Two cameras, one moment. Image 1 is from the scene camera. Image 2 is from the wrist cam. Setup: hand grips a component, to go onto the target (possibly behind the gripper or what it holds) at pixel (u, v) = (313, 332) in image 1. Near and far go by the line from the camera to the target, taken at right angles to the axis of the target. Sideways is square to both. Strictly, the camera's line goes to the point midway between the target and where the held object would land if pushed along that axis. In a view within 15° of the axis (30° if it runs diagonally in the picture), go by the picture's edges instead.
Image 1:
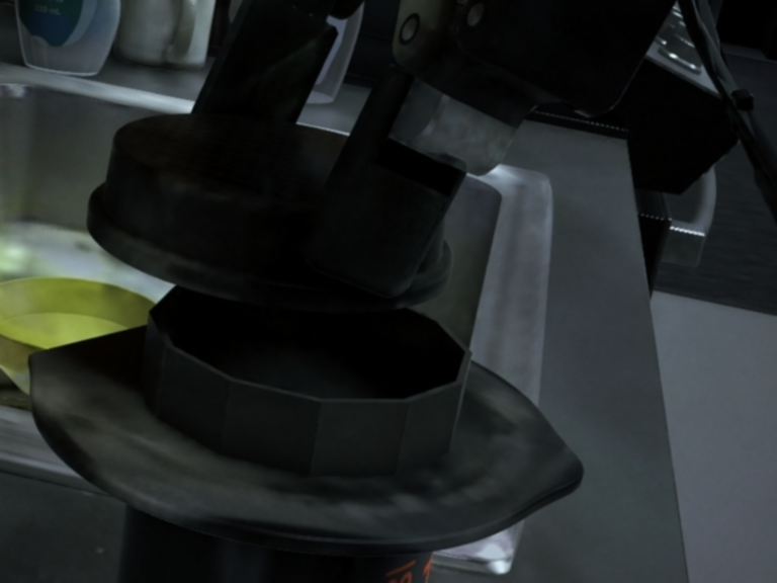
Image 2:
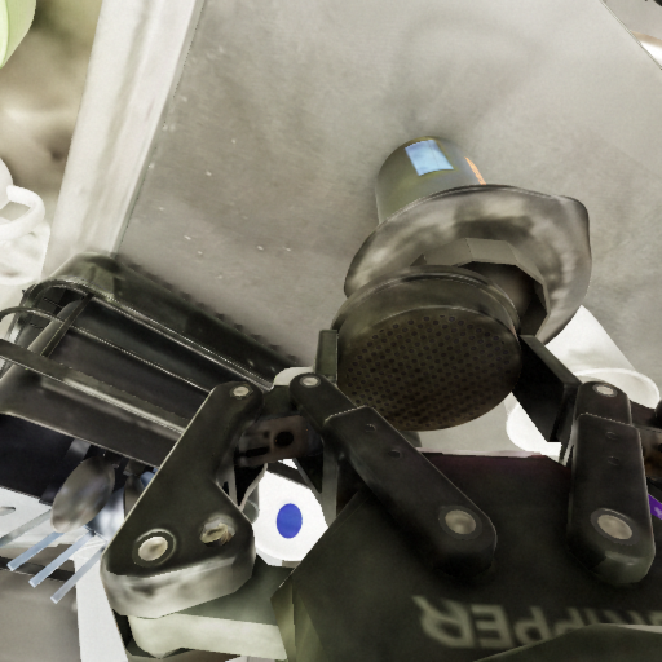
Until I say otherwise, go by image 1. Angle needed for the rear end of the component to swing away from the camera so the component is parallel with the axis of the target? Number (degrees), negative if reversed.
0
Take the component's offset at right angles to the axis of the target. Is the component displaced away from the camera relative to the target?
Yes
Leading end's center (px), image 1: (271, 245)
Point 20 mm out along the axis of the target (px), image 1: (329, 235)
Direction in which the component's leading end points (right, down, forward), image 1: [-0.17, 0.93, 0.33]
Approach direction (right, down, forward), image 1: [-0.17, 0.93, 0.33]
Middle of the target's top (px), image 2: (470, 323)
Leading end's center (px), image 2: (420, 343)
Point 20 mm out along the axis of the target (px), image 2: (481, 358)
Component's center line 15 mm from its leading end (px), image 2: (426, 371)
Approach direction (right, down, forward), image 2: [0.02, -0.67, 0.74]
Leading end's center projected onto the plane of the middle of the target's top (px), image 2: (417, 326)
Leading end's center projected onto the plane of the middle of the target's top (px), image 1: (264, 291)
